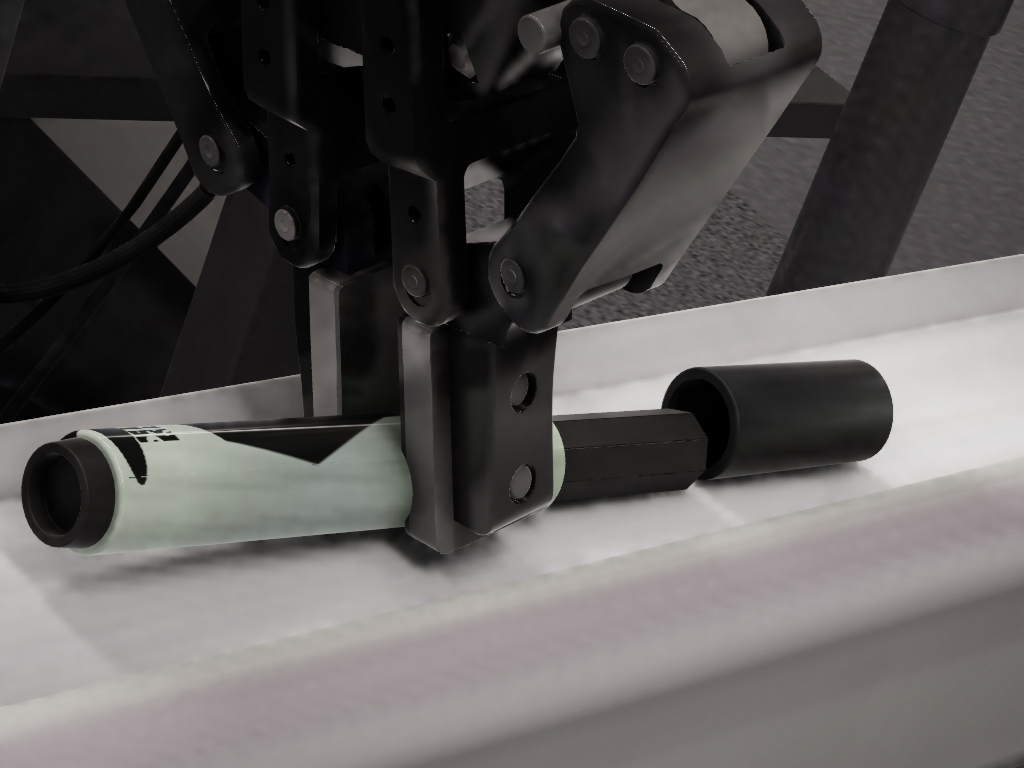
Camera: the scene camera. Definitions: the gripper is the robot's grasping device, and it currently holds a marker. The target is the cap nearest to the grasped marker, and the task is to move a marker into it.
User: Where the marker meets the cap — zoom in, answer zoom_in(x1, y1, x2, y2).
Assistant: zoom_in(490, 340, 770, 620)
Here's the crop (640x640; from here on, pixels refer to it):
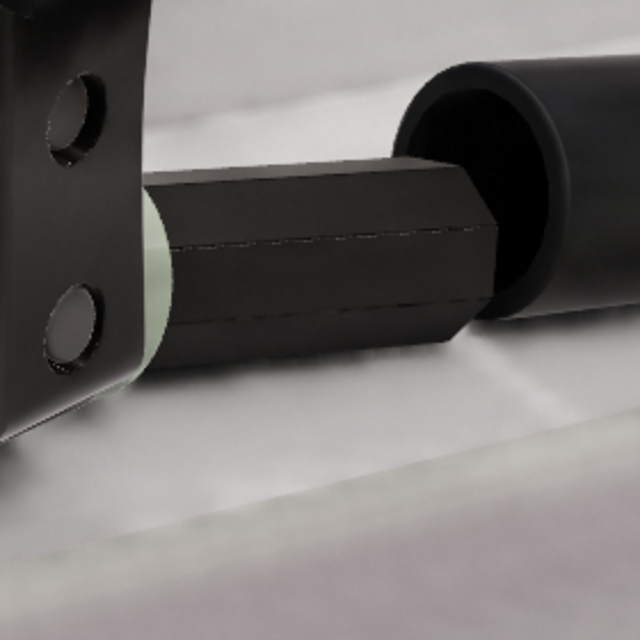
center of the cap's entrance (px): (474, 191)
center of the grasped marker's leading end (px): (427, 249)
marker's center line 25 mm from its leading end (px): (196, 266)
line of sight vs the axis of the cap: 46 degrees
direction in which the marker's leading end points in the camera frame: [0.68, -0.03, 0.73]
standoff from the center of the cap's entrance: 4 mm
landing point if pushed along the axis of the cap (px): (469, 245)
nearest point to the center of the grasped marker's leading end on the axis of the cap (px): (432, 195)

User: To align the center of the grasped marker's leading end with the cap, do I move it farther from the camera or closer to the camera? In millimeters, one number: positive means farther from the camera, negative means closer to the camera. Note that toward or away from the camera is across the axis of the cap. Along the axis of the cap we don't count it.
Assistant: -1

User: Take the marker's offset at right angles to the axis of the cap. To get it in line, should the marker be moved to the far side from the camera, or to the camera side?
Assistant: To the camera side, 1 mm.

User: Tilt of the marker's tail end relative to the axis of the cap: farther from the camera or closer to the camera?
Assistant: closer

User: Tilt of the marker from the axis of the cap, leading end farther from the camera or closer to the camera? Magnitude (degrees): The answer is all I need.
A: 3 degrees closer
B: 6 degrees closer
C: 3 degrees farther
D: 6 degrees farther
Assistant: D

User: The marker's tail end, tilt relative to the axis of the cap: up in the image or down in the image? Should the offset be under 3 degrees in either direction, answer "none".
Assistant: none

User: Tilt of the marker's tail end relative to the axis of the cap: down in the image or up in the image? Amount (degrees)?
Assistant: up, 1 degree
